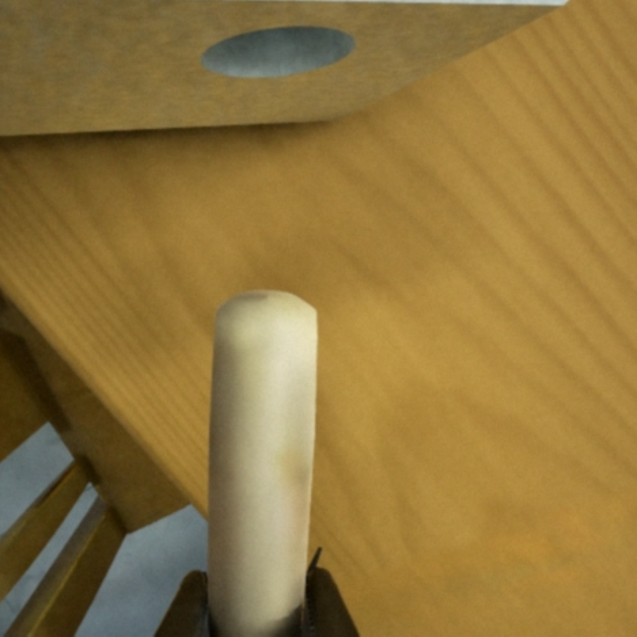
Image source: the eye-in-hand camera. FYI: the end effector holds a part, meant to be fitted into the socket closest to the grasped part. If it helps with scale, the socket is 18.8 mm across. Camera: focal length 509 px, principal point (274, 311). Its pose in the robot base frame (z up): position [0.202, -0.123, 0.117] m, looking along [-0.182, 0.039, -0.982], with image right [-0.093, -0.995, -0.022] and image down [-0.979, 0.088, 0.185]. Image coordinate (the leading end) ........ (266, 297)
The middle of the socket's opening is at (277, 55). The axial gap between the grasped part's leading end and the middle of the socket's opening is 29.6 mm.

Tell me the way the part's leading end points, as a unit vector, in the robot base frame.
[0.98, -0.14, 0.15]
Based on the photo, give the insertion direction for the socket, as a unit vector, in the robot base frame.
[1.00, 0.00, 0.00]
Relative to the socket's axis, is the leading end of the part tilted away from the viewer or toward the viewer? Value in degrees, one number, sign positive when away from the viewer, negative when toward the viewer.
-9
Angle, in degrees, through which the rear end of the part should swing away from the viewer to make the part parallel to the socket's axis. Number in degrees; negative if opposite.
-9
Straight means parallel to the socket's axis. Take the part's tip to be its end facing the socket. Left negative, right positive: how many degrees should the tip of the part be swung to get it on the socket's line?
-8°
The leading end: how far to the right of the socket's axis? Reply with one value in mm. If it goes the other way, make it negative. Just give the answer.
-4
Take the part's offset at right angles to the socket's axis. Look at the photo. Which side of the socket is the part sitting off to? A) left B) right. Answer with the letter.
A
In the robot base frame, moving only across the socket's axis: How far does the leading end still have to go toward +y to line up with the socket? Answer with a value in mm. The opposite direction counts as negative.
-4
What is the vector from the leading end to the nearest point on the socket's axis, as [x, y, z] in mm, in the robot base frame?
[0.0, -4.2, -0.1]
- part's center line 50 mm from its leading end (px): (256, 584)
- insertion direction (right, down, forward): [-0.09, -0.98, -0.18]
